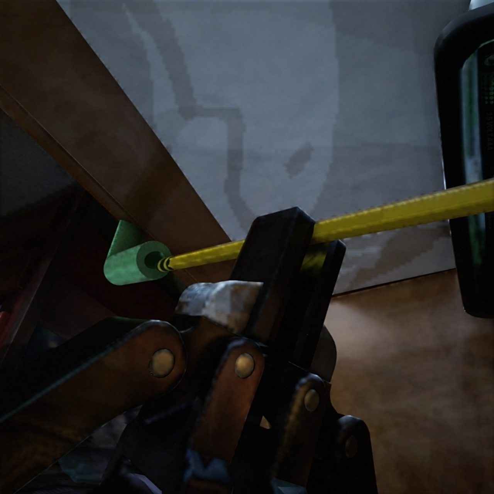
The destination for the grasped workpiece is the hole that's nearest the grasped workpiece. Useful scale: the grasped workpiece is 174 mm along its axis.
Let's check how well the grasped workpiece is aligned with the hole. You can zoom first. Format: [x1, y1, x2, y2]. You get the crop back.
[120, 210, 220, 310]
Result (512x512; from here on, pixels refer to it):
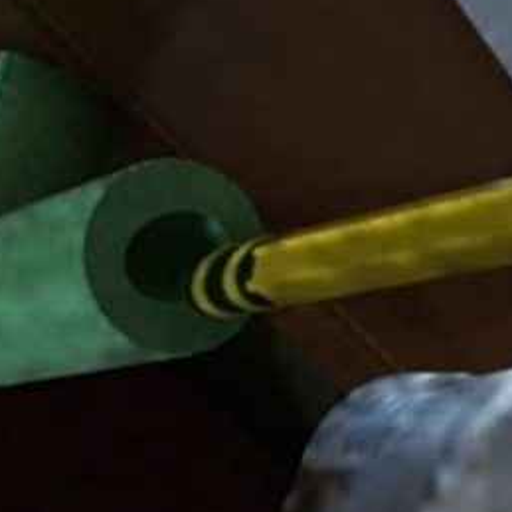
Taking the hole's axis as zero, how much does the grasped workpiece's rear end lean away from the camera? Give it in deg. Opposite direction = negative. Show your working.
Leading end at [220, 286]
30 mm back along its center line: [380, 251]
If it were straight, that would be at [372, 252]
The difference has a component of 8.0 px farther from the camera
At about 11.05 px/mm, that's 8.0 / 11.05 = 0.7 mm
Its rear end leans asin(0.7 / 30) = 1° that way, so its leading end points closer to the camera
Answer: 1
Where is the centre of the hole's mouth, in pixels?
[178, 256]
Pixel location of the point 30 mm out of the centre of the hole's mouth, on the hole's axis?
[318, 219]
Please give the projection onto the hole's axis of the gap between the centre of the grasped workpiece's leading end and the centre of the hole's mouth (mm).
7.6
